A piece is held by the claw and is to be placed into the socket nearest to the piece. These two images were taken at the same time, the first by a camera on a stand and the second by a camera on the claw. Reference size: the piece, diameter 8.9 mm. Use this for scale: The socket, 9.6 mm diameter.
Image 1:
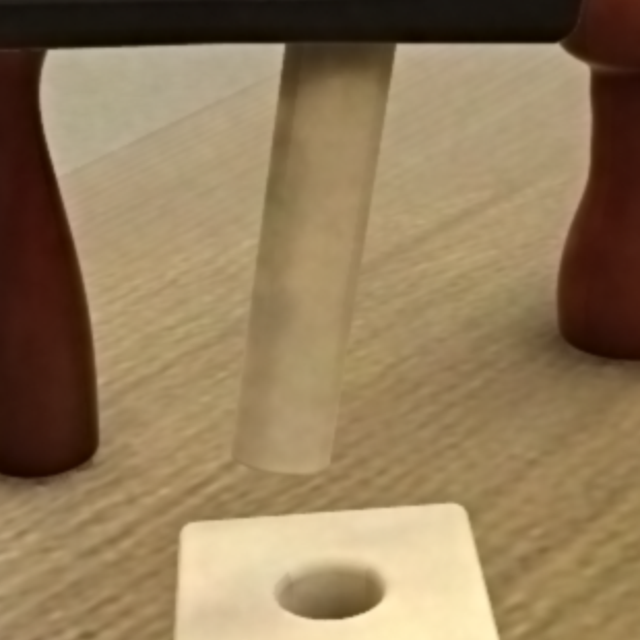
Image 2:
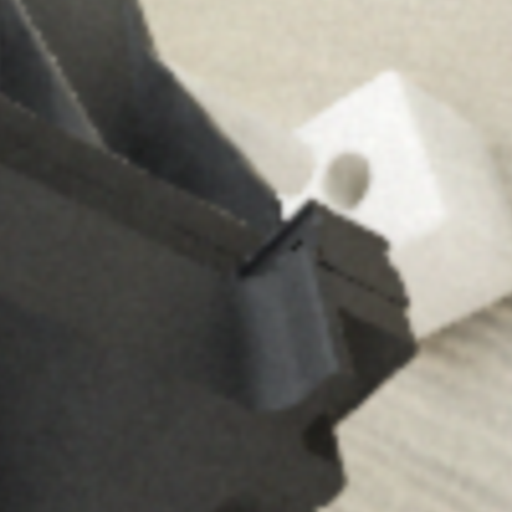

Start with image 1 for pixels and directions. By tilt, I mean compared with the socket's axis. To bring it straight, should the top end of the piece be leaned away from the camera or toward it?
Lean it 9.6 degrees toward the camera.
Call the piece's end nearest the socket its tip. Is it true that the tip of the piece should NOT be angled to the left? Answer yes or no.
yes
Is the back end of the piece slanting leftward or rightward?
It slants rightward.
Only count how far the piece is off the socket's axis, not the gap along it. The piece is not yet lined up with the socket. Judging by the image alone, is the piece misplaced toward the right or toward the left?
Toward the left
